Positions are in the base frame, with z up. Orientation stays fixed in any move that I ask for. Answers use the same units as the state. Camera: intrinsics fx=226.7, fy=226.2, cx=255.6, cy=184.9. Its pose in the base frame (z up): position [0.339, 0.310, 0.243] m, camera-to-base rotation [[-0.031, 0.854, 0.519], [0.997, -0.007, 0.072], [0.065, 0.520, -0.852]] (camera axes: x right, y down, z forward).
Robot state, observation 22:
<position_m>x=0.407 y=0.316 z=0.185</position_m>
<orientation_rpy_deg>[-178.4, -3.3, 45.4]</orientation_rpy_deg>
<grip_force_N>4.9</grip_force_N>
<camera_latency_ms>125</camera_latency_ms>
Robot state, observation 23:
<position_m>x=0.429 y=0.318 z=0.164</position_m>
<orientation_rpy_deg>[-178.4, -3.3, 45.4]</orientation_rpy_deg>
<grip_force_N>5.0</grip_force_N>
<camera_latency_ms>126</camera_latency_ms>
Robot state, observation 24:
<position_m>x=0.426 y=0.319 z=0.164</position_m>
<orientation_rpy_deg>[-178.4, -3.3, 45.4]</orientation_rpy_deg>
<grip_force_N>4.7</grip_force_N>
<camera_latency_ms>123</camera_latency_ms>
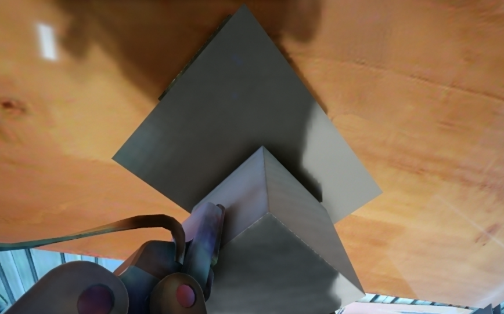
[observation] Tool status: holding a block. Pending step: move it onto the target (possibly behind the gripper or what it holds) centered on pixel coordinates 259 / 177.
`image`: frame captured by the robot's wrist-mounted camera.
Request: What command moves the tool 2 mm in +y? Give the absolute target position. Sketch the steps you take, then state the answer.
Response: Now at x=0.426 y=0.319 z=0.164
Move by x=0.000 y=0.002 z=0.000
x: 0.426 + 0.000 = 0.426
y: 0.319 + 0.002 = 0.321
z: 0.164 + 0.000 = 0.164
Answer: x=0.426 y=0.321 z=0.164
